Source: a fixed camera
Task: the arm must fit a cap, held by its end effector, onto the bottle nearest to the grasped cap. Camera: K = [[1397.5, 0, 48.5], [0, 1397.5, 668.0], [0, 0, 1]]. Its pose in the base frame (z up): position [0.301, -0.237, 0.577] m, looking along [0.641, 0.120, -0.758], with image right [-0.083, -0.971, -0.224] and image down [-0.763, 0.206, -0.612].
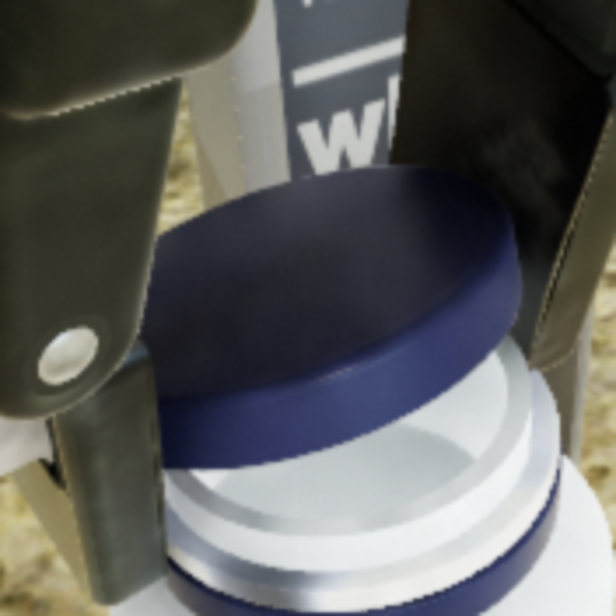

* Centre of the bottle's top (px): [335, 400]
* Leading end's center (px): [290, 340]
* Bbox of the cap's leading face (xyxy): [79, 227, 523, 473]
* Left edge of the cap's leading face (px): [80, 399]
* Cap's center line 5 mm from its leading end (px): [275, 288]
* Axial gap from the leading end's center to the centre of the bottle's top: 6 mm
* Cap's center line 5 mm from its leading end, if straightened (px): [284, 293]
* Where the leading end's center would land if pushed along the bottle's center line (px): [296, 393]
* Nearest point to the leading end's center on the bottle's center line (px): [330, 346]
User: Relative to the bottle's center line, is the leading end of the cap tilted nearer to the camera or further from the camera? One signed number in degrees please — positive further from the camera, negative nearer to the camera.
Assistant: -11
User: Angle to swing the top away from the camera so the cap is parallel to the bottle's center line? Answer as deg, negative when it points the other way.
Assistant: -11
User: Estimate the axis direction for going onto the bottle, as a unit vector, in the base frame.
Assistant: [0.00, 0.00, -1.00]
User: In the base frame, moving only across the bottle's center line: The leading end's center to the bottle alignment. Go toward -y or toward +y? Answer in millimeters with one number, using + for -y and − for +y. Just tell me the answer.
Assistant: +3
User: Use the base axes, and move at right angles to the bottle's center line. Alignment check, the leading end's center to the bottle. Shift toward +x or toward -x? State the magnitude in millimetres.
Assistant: -x, 2 mm
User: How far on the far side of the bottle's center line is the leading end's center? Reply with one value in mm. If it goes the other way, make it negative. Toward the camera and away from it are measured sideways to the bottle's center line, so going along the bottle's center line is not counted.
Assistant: +2
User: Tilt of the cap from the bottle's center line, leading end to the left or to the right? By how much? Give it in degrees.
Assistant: Right, 8°
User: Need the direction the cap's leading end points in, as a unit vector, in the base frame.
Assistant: [-0.21, -0.12, -0.97]
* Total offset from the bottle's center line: 4 mm
